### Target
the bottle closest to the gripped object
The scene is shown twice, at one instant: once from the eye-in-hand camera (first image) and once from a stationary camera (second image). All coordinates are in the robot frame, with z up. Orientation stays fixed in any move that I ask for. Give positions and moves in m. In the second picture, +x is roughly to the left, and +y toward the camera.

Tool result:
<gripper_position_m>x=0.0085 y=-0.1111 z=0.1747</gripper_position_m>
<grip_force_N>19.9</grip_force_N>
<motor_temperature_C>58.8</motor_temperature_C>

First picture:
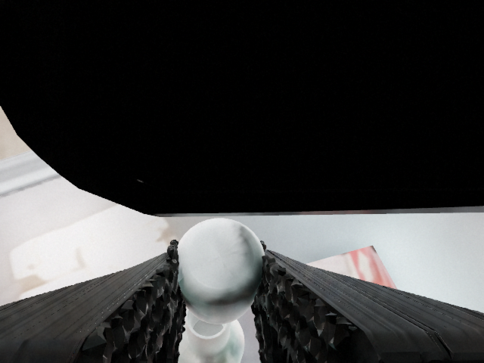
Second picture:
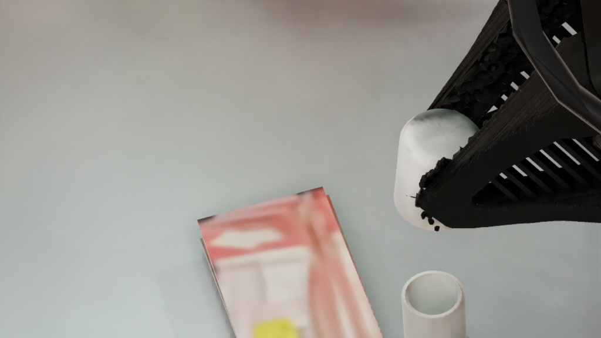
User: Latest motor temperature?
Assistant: 58.8 C

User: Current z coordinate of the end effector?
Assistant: 0.1747 m

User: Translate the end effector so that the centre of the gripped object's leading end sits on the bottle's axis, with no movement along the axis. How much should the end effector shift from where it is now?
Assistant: x=0.0020 y=0.0034 z=0.0000
